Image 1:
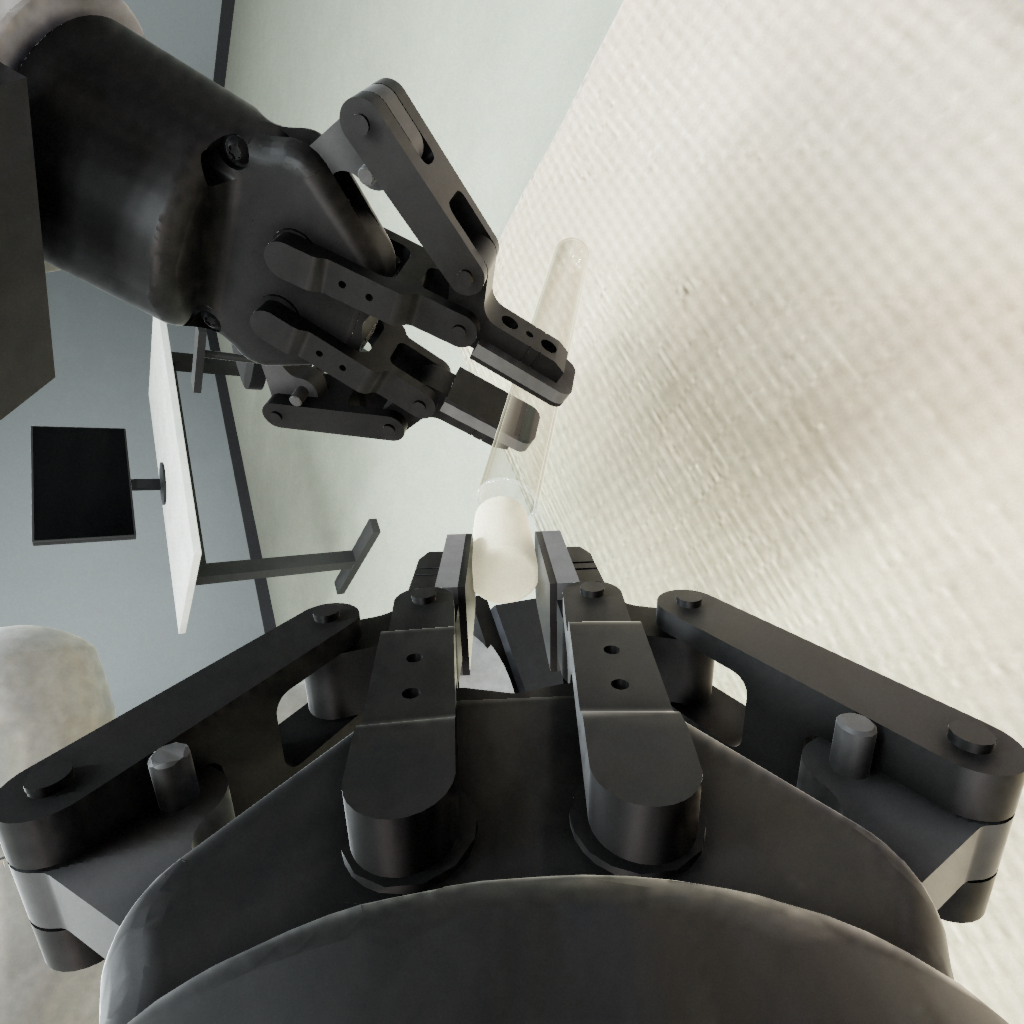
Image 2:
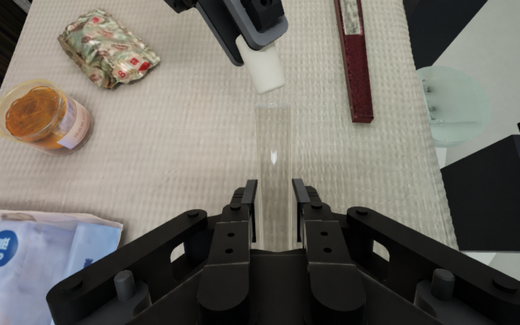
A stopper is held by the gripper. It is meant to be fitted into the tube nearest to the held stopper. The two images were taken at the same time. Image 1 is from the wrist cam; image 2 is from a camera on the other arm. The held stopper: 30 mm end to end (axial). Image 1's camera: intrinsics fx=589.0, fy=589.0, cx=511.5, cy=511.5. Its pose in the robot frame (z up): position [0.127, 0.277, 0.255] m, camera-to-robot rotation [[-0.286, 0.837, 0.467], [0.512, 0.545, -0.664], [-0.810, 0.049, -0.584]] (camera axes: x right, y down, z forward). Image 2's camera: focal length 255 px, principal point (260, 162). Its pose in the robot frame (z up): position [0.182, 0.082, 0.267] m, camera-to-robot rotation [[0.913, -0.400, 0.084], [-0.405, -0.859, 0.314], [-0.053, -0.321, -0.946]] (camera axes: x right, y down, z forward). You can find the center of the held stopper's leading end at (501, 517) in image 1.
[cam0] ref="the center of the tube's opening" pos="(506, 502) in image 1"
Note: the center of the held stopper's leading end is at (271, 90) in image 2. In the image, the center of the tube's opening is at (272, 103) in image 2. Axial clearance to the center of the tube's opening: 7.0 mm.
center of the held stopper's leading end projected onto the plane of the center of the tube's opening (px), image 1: (505, 501)
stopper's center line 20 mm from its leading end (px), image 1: (502, 555)
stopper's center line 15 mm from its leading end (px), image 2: (262, 62)
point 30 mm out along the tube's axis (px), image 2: (271, 43)

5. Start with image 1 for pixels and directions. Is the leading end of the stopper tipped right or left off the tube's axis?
left

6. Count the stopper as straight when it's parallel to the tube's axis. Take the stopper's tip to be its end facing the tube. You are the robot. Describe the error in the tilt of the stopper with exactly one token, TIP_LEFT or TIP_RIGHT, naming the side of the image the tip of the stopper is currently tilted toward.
TIP_LEFT
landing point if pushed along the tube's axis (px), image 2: (272, 104)

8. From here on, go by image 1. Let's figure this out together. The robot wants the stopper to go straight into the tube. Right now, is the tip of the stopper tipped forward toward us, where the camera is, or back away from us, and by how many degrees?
Back away from us, 16 degrees.
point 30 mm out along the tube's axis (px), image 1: (487, 576)

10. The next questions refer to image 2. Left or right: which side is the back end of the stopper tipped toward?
Left
